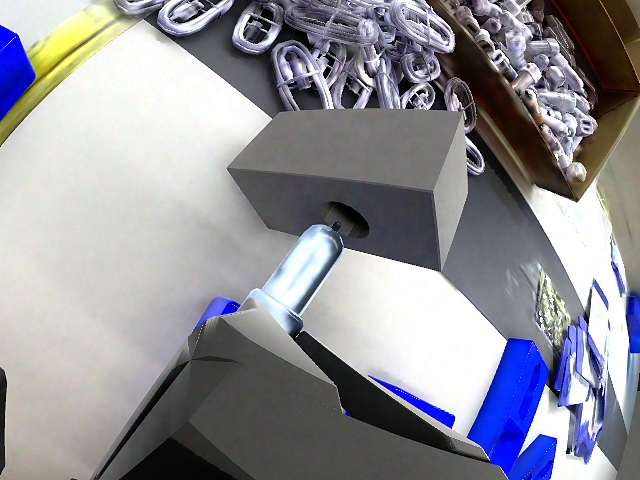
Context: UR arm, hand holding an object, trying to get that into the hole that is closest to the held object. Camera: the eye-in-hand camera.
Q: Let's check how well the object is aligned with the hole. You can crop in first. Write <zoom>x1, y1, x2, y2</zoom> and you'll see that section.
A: <zoom>220, 130, 430, 340</zoom>
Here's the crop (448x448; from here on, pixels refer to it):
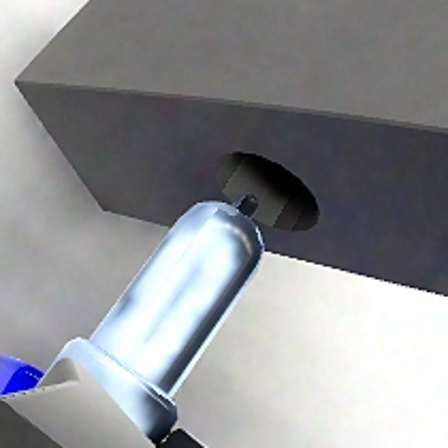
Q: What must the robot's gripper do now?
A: Tilt the object's back end 3.6° to the right and 9.7° toward the viewer, pivoting on its leading end. Shift the object 2.0 mm to the right and 3.2 mm away from the viewer. Then guide it straight in.
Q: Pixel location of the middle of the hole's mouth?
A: [265, 193]
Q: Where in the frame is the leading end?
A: [252, 195]
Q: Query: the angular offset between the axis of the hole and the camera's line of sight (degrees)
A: 59.8
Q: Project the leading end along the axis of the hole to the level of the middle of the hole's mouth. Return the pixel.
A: [261, 181]
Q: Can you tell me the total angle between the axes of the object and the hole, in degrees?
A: 10.3
